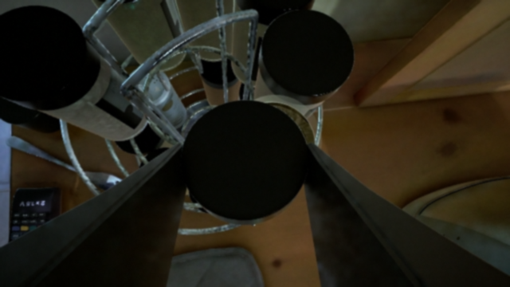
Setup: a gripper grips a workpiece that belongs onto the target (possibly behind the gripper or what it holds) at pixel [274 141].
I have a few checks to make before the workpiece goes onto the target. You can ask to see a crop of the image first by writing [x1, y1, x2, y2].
[130, 40, 370, 280]
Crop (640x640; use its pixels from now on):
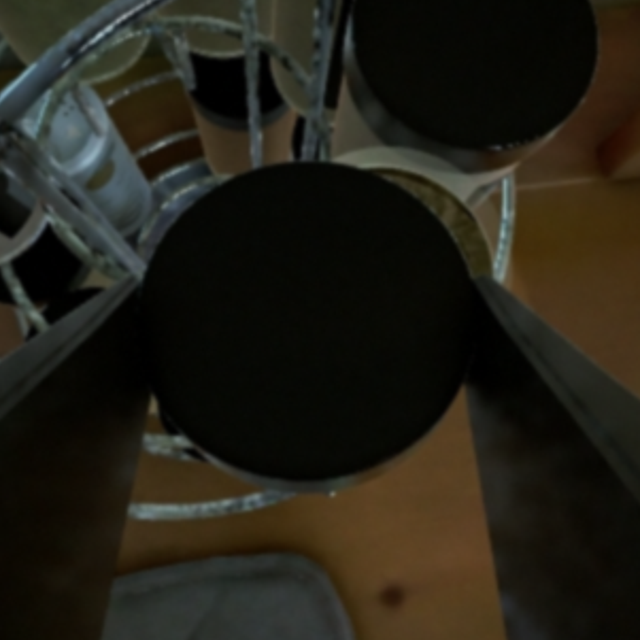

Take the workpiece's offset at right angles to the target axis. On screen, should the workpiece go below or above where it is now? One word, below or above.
above

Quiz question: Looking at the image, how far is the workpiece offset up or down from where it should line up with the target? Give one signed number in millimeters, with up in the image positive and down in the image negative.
-12.9 mm

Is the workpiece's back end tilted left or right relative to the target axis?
left

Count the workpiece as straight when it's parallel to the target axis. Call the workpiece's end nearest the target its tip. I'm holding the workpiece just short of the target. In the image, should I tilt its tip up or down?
Up

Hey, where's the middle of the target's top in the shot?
(385, 272)

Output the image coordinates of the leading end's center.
(309, 334)

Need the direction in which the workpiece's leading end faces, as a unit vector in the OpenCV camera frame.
[0.00, 0.41, 0.91]

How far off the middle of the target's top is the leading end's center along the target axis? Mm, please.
Hard to tell when looking along the axis: probably 8 to 21 mm. A side view would help.

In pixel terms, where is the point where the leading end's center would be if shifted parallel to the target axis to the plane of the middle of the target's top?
(304, 344)
